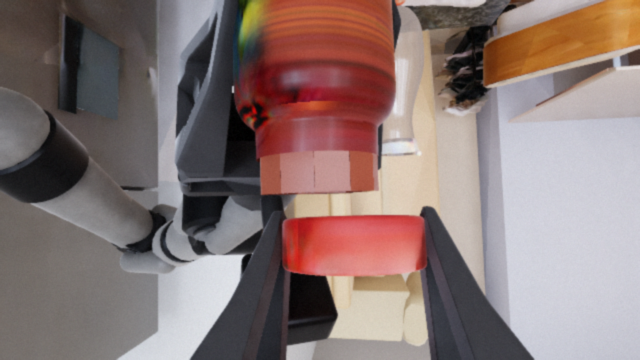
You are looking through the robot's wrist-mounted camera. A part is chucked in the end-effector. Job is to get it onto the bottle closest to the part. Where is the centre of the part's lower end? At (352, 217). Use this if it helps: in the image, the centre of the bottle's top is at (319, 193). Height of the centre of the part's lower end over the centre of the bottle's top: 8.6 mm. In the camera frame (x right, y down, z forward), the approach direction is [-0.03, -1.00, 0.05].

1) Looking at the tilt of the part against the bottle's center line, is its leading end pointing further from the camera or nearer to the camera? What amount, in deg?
6° further
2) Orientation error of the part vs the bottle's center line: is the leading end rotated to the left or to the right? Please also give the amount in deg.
0°
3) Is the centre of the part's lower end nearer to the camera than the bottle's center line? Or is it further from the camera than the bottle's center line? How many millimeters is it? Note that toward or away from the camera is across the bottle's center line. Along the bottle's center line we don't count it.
Can't tell exactly from this view: probably between 7.0 mm nearer and 22.0 mm further. I'd look again from closer, or from another side.
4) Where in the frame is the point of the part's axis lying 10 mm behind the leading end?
(352, 247)
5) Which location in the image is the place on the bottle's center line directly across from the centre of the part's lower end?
(319, 218)
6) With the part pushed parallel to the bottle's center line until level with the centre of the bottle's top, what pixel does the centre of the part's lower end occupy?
(351, 192)
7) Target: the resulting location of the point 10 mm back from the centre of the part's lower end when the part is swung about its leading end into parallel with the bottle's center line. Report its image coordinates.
(352, 247)
